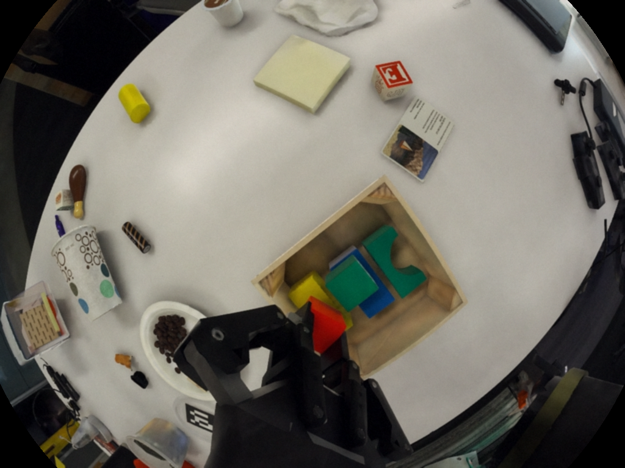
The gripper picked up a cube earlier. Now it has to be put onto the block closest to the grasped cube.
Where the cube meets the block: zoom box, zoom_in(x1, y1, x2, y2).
zoom_in(250, 250, 370, 370)
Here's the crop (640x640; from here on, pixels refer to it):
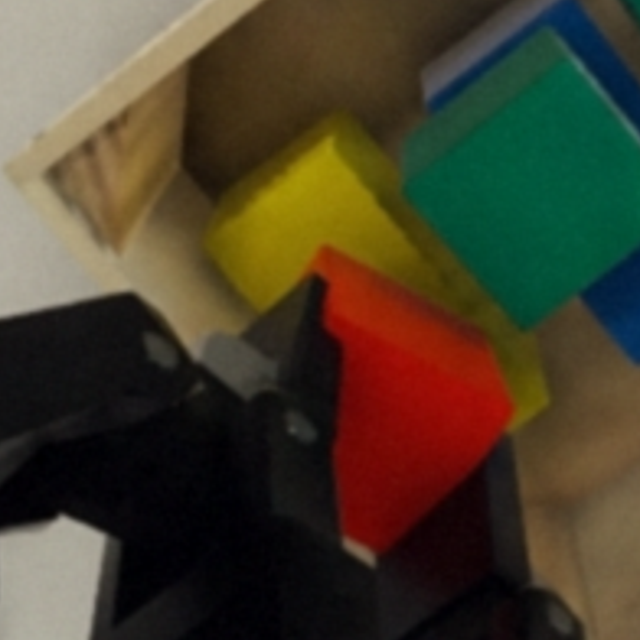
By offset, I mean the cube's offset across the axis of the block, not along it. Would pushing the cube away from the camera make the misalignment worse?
No
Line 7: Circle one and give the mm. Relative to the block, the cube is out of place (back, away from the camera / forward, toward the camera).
Forward, toward the camera, 2.5 mm
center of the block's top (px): (377, 328)
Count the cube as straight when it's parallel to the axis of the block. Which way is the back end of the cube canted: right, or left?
It's canted right.
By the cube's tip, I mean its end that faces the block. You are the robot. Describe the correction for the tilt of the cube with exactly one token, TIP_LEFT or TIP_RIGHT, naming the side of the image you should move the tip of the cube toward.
TIP_RIGHT
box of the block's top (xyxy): [196, 143, 552, 493]
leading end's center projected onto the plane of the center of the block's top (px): (360, 313)
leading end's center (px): (356, 357)
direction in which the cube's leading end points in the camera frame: [-0.05, -0.06, 1.00]
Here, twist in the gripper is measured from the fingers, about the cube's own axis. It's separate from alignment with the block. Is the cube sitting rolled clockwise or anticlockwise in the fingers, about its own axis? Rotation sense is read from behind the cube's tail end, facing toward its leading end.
anticlockwise
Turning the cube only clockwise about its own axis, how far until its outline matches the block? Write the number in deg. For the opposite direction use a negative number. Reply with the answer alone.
20
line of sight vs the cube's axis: 24°
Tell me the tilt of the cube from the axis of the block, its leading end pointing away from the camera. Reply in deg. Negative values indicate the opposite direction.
1
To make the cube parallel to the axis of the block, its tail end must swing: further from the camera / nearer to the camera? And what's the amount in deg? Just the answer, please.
further, 1°
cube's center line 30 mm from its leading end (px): (370, 444)
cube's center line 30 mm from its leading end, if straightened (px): (346, 447)
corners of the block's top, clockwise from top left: (196, 244), (332, 143), (552, 404), (417, 493)
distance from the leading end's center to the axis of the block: 3.9 mm
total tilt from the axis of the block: 6°
